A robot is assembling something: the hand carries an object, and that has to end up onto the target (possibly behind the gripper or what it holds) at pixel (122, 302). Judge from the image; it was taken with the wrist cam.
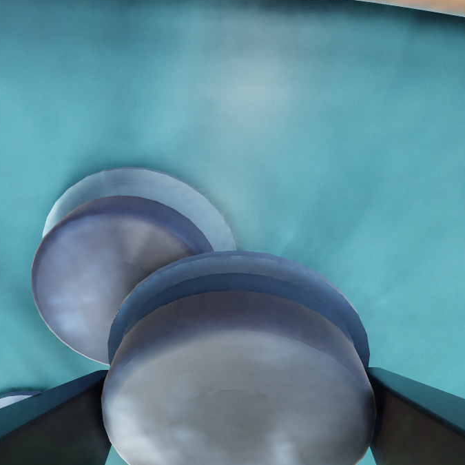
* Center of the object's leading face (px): (235, 357)
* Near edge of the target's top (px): (131, 217)
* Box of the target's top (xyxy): [28, 216, 215, 372]
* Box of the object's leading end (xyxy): [111, 249, 364, 436]
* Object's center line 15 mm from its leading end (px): (234, 418)
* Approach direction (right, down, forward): [0.05, -0.43, 0.90]
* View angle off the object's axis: 45.9°
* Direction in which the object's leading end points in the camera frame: [0.07, -0.46, 0.89]
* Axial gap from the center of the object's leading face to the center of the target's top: 0.9 cm
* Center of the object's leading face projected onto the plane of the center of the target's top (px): (234, 331)
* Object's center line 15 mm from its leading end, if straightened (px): (236, 416)
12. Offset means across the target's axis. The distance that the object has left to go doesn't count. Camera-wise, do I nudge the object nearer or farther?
nearer
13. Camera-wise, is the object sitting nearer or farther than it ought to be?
farther
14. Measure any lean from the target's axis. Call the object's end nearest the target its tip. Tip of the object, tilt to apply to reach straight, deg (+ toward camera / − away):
-1.9°
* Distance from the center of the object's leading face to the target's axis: 2.8 cm
